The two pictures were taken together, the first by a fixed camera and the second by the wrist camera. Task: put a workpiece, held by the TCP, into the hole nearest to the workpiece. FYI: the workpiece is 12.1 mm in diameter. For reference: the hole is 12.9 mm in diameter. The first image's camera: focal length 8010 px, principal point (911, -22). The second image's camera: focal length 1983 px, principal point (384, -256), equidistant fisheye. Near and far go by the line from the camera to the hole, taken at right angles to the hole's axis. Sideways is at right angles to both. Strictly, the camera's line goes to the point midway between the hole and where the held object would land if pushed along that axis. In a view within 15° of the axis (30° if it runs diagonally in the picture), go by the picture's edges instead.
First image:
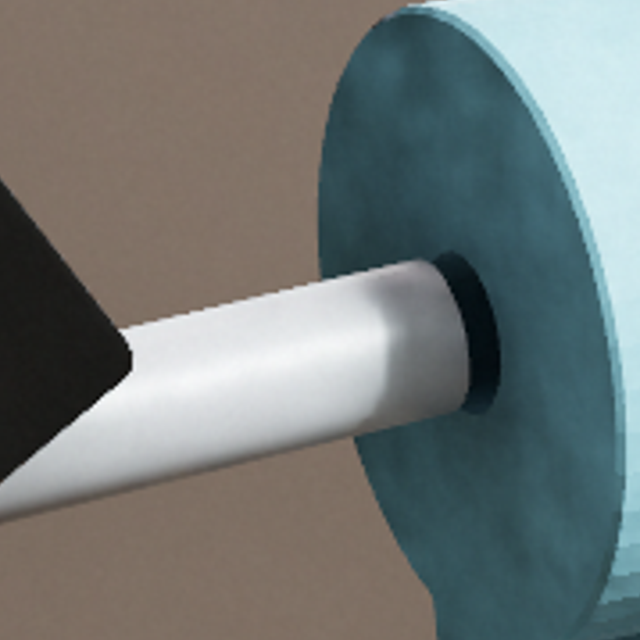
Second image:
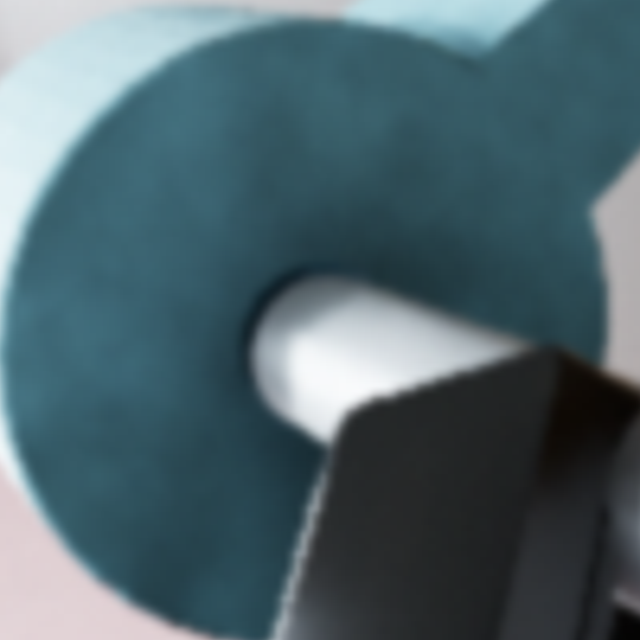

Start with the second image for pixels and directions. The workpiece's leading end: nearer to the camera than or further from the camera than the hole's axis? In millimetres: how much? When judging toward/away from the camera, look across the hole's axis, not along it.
Nearer, 0.4 mm
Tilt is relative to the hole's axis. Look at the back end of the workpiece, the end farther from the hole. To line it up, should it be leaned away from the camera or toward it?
Toward it
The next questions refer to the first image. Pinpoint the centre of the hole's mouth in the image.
(462, 333)
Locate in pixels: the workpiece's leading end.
(438, 334)
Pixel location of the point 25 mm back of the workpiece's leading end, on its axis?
(139, 407)
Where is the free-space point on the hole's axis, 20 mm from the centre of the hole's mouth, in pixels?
(229, 382)
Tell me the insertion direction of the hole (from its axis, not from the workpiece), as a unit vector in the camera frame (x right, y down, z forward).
[0.86, -0.17, 0.48]
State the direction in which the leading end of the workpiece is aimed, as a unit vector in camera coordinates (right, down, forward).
[0.89, -0.20, 0.42]
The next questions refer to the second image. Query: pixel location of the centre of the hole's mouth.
(320, 344)
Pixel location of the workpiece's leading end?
(323, 350)
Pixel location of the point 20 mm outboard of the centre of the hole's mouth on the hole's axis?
(417, 397)
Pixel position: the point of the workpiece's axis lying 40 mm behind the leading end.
(596, 474)
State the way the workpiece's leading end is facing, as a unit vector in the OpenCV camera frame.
[-0.43, 0.08, 0.90]
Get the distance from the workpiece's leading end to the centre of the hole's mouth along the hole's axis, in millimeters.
2.1 mm
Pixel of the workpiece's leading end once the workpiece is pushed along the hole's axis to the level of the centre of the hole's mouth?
(314, 345)
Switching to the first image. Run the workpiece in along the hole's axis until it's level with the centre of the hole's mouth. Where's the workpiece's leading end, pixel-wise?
(463, 329)
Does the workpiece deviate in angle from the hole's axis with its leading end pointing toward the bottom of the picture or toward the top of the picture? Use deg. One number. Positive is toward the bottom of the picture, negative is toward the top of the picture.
-1.8
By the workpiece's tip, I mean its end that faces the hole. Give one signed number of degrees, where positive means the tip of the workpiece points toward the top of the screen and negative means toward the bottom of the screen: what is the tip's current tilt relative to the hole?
1.8
